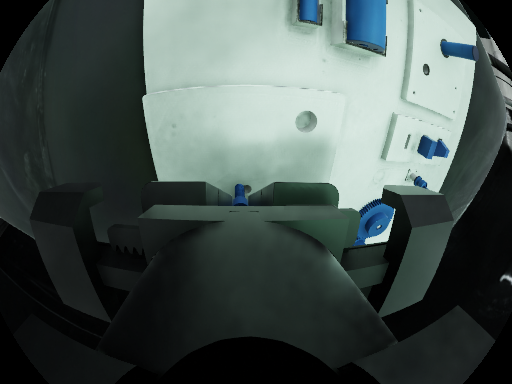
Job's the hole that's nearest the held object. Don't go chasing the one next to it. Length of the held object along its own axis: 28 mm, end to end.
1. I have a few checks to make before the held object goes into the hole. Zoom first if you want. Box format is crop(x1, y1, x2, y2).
crop(190, 160, 290, 260)
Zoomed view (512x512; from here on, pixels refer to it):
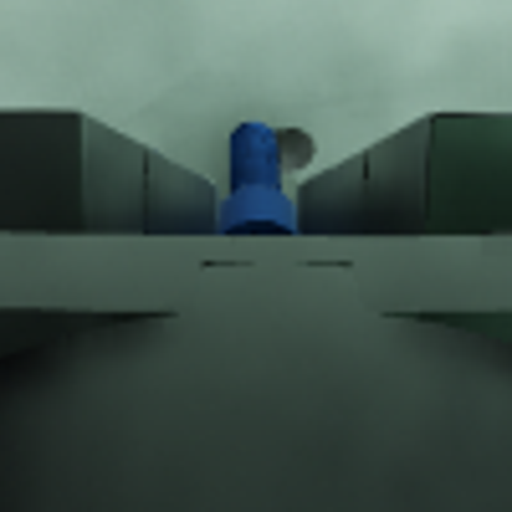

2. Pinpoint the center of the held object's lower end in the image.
(253, 141)

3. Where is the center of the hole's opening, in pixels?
(288, 150)

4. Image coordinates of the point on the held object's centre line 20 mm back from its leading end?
(256, 218)

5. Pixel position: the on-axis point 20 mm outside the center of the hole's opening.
(294, 225)

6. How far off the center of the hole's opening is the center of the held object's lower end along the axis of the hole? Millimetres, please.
1.5 mm

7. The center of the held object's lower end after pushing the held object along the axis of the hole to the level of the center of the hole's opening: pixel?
(252, 136)

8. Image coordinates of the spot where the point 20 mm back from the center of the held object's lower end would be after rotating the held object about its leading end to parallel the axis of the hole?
(256, 217)

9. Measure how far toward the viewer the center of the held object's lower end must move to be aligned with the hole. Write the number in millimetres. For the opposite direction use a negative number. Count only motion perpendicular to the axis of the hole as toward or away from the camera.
-3.3

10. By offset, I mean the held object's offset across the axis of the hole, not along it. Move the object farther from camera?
Yes

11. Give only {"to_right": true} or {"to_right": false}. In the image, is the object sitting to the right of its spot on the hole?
{"to_right": false}

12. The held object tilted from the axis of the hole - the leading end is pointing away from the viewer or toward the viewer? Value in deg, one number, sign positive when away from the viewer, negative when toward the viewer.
-1

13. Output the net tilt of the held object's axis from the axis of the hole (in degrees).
1 deg
